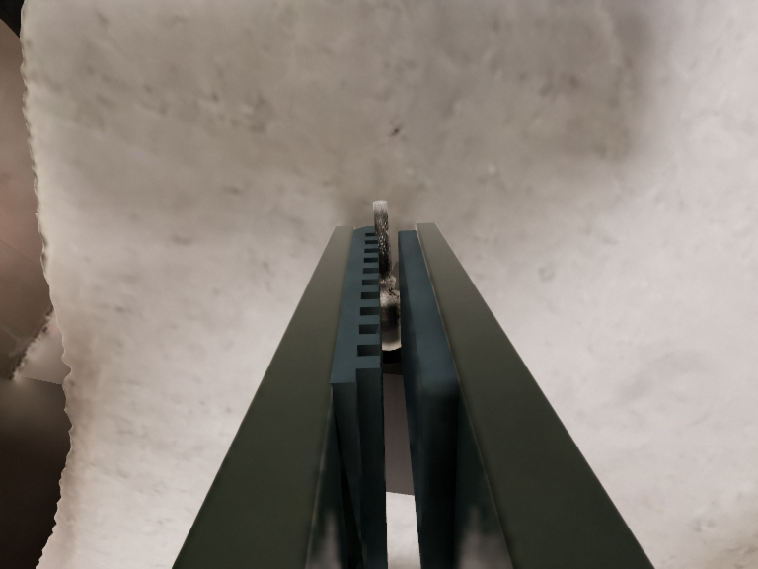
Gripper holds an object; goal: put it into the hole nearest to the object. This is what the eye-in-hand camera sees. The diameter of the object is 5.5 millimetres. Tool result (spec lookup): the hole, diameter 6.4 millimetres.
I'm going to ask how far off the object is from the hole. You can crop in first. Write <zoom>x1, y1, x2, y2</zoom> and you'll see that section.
<zoom>280, 120, 560, 400</zoom>
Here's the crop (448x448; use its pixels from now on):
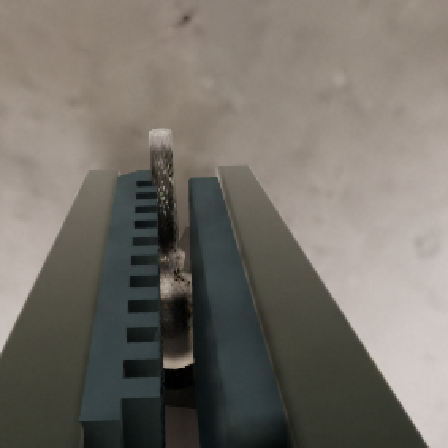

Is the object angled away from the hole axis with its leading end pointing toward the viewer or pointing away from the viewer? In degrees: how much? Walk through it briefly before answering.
Leading end at (174, 360)
20 mm back along its center line: (163, 195)
If it were straight, that would be at (173, 189)
The difference has a component of 4.8 px toward the viewer
At about 2.78 px/mm, that's 4.8 / 2.78 = 1.7 mm
Its rear end leans asin(1.7 / 20) = 5° that way, so its leading end points away from the viewer
=> away, 5°

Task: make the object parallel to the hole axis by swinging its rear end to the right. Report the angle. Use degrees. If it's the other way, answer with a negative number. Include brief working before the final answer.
Leading end at (174, 360)
20 mm back along its center line: (163, 195)
If it were straight, that would be at (173, 189)
The difference has a component of 9.9 px to the left
At about 9.79 px/mm, that's 9.9 / 9.79 = 1.0 mm
Its rear end leans asin(1.0 / 20) = 3° that way, so its leading end points to the right
=> 3

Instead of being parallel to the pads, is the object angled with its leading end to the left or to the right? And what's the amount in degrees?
right, 2°

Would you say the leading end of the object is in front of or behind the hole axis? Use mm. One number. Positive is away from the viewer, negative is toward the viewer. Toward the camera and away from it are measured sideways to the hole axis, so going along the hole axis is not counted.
-2.9

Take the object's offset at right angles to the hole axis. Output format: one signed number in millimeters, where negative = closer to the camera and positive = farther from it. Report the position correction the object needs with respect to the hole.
2.9

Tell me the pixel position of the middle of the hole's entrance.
(173, 375)

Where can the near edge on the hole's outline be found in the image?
(173, 389)

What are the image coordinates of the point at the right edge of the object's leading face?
(199, 359)

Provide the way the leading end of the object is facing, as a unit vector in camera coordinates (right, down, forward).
[0.06, 0.89, 0.45]

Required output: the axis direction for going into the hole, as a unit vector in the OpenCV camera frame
[0.01, 0.93, 0.37]

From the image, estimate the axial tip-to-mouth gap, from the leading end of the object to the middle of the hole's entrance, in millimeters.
3.6 mm

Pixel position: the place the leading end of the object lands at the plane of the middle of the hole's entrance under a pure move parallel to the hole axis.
(174, 388)

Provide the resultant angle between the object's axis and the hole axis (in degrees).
6°
